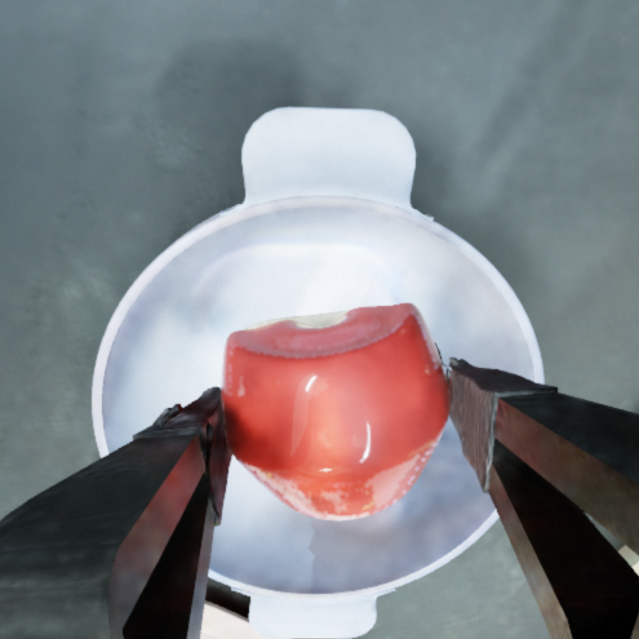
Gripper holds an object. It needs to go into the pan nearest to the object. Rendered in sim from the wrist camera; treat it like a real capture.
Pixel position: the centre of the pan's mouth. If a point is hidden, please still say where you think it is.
(320, 426)
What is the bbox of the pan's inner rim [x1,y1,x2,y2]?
[101, 207, 535, 594]
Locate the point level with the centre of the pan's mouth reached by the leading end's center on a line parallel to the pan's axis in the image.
(331, 378)
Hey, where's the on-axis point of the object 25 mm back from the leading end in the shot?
(346, 465)
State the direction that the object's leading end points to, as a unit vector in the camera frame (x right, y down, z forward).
[-0.06, -0.45, 0.89]
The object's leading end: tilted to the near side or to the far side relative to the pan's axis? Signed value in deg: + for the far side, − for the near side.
-4
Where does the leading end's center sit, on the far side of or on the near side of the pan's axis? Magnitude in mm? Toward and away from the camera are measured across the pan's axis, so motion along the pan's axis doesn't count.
near side, 13.3 mm
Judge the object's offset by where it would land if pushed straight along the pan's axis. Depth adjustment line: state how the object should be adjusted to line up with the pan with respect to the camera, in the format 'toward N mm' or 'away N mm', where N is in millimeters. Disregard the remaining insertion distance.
away 13.3 mm
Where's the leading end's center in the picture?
(334, 403)
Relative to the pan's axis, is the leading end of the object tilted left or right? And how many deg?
left, 1 degree
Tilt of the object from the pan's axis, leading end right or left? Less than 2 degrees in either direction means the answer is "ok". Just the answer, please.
ok
